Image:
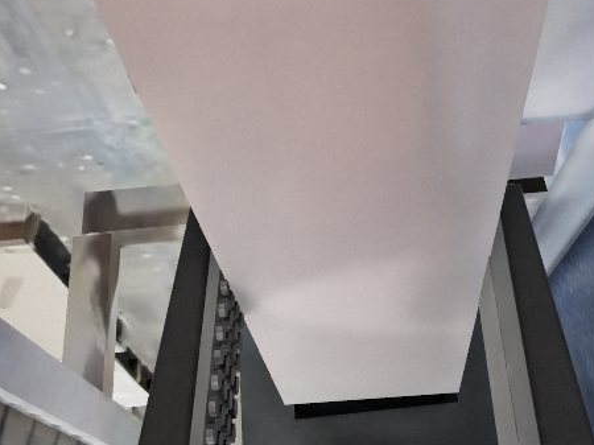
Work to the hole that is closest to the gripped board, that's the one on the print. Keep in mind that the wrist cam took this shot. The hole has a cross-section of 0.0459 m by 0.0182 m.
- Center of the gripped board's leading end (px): (368, 365)
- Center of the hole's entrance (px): (372, 376)
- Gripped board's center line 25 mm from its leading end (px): (365, 331)
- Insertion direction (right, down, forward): [-0.02, 0.52, 0.85]
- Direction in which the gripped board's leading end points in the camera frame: [0.07, 0.58, 0.81]
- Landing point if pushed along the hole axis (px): (366, 377)
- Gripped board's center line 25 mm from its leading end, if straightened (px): (374, 339)
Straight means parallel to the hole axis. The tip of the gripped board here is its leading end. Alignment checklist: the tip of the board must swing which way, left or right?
left
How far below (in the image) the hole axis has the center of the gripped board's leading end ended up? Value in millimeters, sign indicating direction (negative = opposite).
0.2
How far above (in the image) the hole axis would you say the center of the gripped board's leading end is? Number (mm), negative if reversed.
-0.2
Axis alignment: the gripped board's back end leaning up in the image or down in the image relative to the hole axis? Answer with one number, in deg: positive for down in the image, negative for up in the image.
-4
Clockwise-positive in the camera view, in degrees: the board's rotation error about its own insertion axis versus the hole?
3°
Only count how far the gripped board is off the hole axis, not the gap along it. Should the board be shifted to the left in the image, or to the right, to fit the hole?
It should be shifted to the right.
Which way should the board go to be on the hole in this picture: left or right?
right
